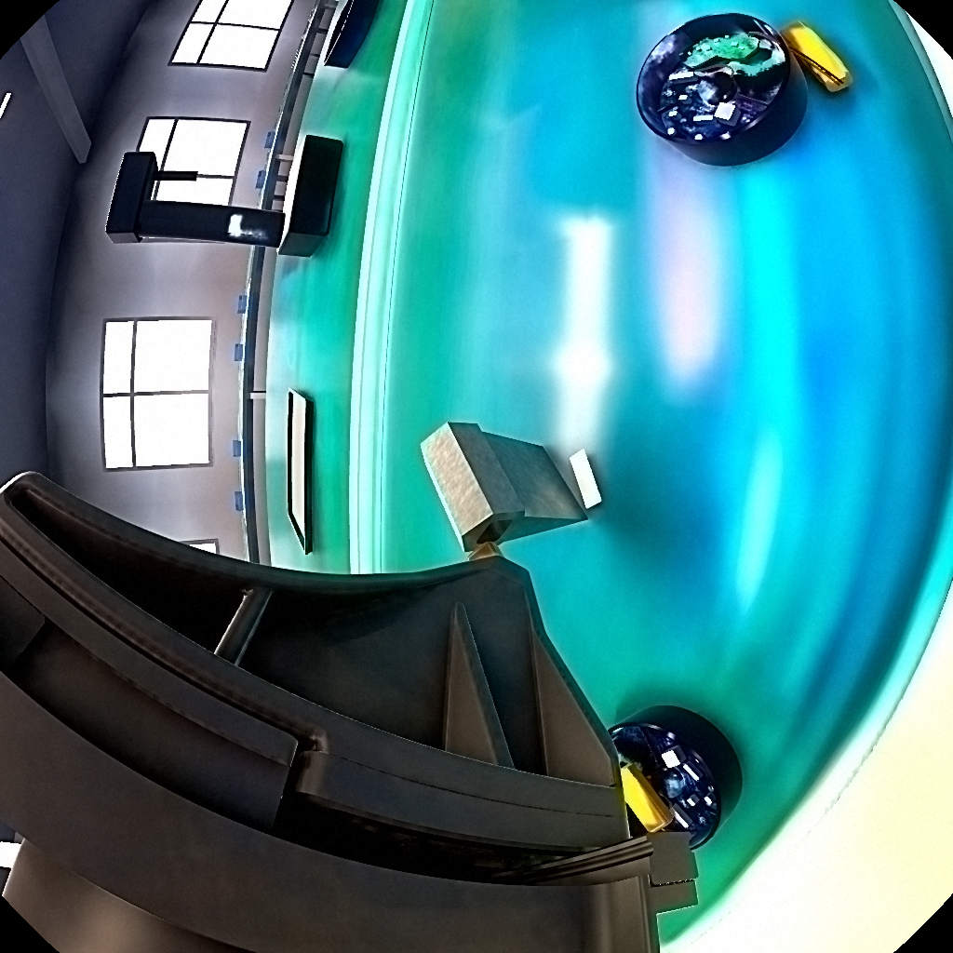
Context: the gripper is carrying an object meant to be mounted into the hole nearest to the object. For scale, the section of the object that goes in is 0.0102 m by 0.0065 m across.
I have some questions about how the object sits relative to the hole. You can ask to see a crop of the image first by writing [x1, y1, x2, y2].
[400, 480, 530, 610]
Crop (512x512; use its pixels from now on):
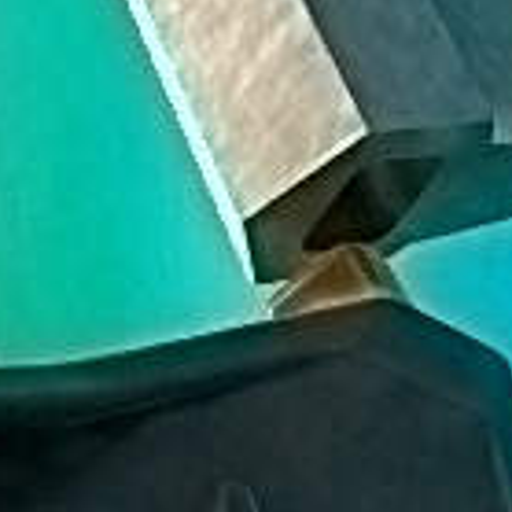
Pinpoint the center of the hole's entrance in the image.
x=371, y=205
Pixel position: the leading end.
x=315, y=275
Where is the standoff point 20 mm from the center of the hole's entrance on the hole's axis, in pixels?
x=479, y=423
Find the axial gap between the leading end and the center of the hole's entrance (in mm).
3.3 mm
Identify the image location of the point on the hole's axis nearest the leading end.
x=388, y=240
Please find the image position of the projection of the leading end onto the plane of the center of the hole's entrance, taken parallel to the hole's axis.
x=298, y=240
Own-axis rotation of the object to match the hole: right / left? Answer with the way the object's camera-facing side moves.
left
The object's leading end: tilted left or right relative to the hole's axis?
left
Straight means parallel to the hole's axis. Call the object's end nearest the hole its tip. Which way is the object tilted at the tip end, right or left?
Left
